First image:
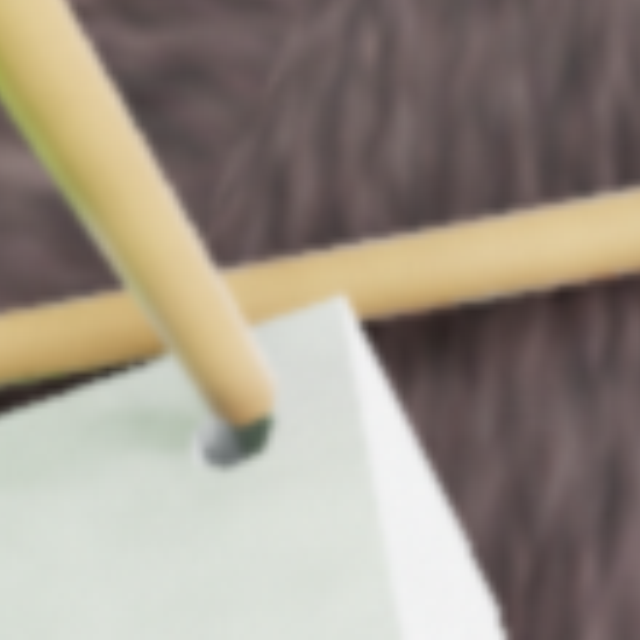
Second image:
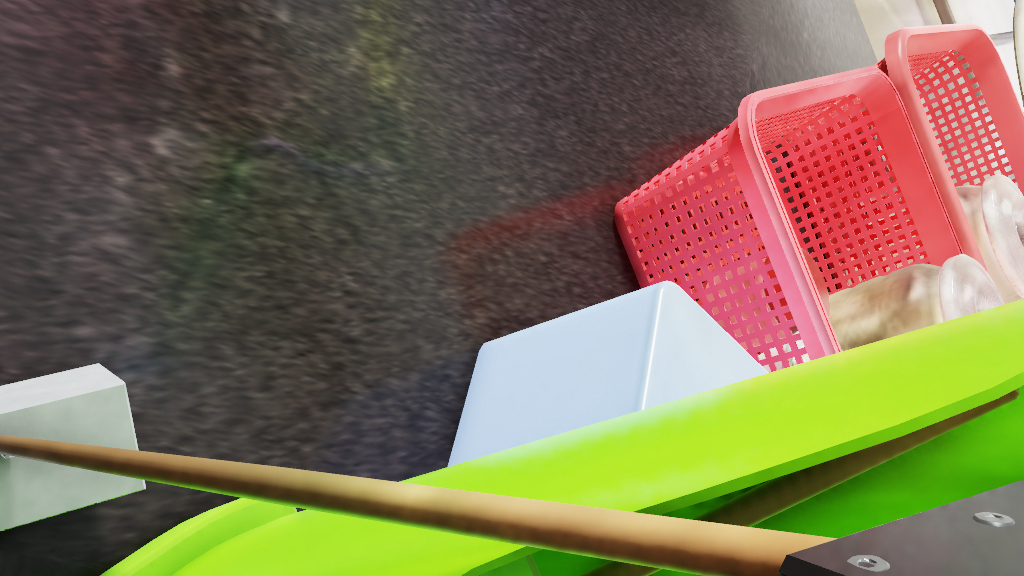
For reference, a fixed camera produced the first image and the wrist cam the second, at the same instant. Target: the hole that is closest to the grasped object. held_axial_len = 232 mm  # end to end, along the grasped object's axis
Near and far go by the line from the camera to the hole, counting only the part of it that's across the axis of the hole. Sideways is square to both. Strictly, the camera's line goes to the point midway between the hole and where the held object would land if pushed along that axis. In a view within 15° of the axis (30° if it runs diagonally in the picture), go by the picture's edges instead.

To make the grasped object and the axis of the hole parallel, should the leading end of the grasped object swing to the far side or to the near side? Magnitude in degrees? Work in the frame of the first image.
19.3° to the near side

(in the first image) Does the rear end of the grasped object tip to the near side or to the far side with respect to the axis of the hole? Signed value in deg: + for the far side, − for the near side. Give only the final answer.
-19.3

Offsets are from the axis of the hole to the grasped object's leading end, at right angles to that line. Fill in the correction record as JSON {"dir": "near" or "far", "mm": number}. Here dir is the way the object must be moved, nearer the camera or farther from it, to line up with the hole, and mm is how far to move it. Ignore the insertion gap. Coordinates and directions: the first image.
{"dir": "near", "mm": 0.9}

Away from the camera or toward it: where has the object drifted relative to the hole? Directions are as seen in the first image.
Away from it

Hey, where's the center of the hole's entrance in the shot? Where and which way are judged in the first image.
(232, 434)

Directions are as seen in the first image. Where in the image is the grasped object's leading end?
(242, 393)

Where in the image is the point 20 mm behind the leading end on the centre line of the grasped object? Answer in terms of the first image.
(151, 243)

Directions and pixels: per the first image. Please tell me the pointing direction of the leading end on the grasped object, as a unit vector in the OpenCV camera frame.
[0.21, 0.51, 0.83]

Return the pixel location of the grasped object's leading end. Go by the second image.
(3, 444)

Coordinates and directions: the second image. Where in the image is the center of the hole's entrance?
(9, 446)

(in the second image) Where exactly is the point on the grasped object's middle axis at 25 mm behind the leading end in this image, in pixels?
(57, 452)

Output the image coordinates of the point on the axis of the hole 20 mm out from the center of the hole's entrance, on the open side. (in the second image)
(22, 466)

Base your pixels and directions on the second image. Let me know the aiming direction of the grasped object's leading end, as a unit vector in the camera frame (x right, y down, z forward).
[-0.77, 0.02, 0.64]

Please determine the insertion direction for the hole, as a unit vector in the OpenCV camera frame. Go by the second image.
[-0.53, -0.10, 0.84]

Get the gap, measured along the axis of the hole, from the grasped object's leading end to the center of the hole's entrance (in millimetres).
1.7

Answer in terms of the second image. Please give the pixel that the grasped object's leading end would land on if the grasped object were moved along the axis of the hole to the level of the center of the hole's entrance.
(2, 442)

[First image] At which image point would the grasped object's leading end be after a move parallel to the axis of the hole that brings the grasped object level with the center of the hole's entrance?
(252, 412)
